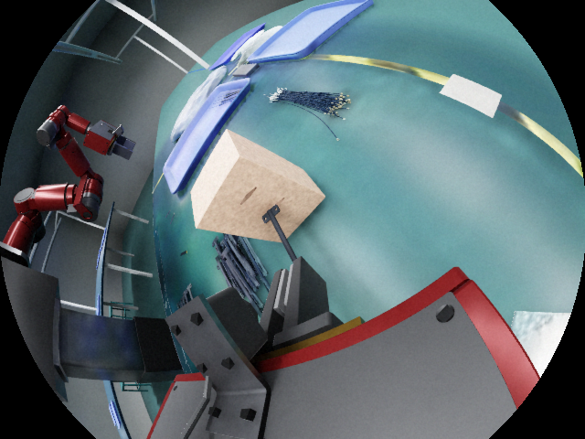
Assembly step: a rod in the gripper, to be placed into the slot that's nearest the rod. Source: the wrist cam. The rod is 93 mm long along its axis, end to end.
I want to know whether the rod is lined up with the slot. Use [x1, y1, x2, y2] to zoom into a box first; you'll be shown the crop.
[230, 180, 330, 280]
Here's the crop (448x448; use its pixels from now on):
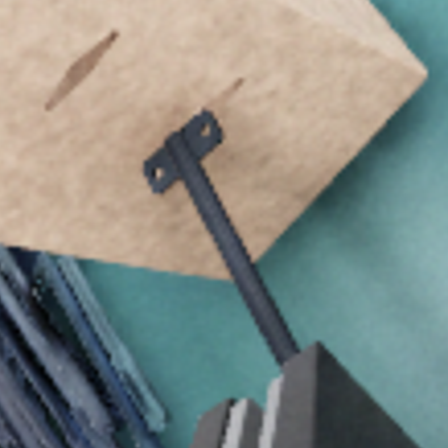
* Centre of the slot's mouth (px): (207, 112)
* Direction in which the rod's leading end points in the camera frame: [-0.45, -0.79, 0.42]
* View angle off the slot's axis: 50°
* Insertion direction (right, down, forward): [-0.43, -0.70, 0.57]
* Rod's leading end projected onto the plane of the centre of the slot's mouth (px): (166, 124)
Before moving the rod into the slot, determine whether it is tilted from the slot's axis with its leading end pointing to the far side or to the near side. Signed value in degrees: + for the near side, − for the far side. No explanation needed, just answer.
10
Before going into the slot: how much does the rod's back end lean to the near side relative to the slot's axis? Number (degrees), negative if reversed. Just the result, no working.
-10
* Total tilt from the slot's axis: 10°
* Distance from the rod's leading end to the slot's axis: 8 mm
